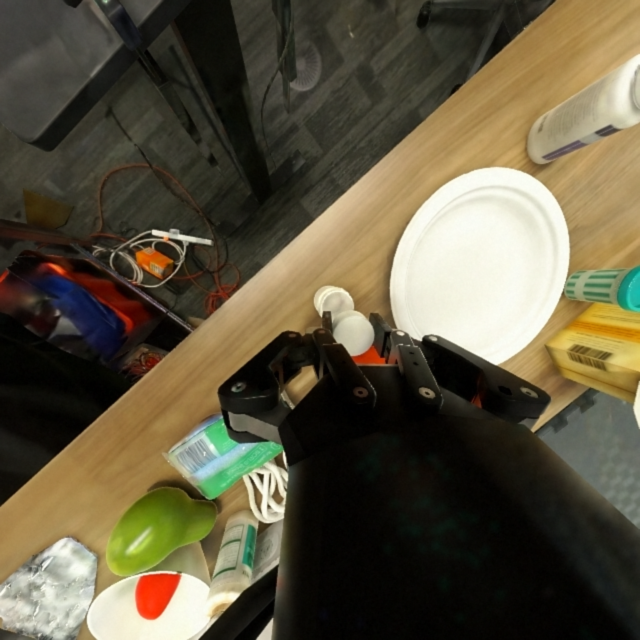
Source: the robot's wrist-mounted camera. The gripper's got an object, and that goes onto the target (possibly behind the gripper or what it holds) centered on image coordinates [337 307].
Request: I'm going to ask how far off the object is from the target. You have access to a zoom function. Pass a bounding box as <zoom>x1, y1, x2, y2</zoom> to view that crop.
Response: <zoom>280, 250, 400, 370</zoom>
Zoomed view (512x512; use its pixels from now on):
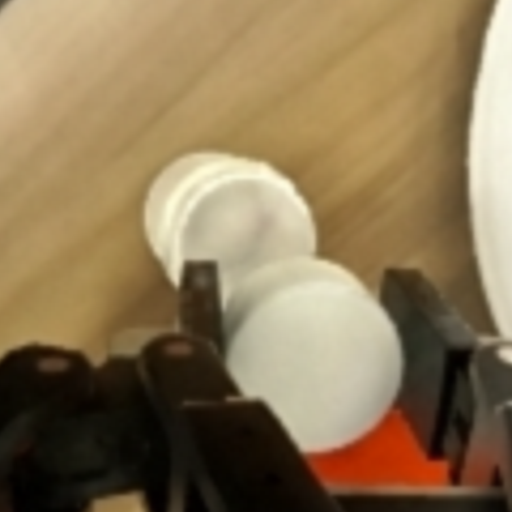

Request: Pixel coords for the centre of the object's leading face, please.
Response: (297, 336)

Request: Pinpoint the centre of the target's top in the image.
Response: (246, 245)

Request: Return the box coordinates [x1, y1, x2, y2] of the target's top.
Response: [175, 172, 315, 315]

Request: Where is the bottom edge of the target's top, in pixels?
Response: (244, 315)

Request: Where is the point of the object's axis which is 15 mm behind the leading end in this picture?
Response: (310, 362)

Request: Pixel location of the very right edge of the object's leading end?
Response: (378, 336)

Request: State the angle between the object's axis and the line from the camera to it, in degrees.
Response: 21

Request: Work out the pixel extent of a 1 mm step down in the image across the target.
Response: 4.8

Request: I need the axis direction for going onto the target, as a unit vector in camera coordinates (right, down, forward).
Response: [-0.14, -0.22, 0.96]

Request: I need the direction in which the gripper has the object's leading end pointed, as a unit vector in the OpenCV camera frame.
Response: [-0.02, -0.28, 0.96]

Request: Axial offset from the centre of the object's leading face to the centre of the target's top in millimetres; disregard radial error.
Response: Can't tell exactly at this size: about 2 to 20 mm. A closer look would help.

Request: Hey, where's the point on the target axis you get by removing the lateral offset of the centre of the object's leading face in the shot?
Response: (257, 253)

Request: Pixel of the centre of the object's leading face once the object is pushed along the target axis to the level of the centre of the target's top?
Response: (284, 324)

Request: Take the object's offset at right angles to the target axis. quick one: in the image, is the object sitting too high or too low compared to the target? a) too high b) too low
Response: b
